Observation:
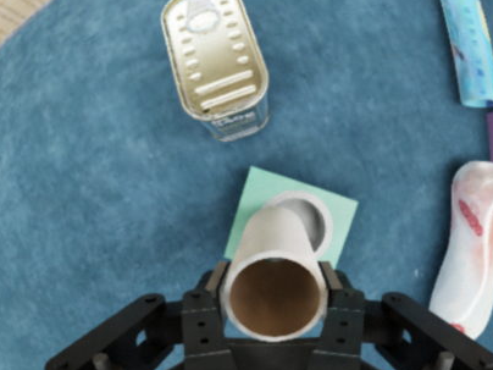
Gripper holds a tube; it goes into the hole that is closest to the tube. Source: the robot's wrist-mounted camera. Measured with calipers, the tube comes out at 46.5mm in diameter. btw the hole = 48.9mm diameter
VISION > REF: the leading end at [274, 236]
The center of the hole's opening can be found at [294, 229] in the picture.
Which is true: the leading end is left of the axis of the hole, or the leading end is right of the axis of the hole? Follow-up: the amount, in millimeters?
left, 16 mm
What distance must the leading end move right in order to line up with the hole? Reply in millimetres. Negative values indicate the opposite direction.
16
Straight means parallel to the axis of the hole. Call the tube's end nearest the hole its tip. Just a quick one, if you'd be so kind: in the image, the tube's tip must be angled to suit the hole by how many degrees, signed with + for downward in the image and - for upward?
+5°
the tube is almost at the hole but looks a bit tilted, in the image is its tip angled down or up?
its tip is angled up.
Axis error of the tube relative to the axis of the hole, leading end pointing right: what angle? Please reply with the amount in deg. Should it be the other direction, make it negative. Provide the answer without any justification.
1
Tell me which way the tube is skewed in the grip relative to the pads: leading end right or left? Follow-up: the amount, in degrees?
0 degrees
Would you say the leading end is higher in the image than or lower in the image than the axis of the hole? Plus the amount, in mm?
lower, 4 mm
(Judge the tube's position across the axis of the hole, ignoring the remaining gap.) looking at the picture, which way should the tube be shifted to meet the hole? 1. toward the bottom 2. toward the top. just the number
2
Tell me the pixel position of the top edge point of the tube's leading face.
[274, 206]
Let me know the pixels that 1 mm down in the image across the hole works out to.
1.3
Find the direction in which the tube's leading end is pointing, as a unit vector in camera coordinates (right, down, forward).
[-0.03, -0.23, 0.97]
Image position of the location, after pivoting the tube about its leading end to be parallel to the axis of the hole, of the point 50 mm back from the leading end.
[276, 254]
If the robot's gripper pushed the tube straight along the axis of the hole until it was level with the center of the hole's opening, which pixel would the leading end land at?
[274, 235]
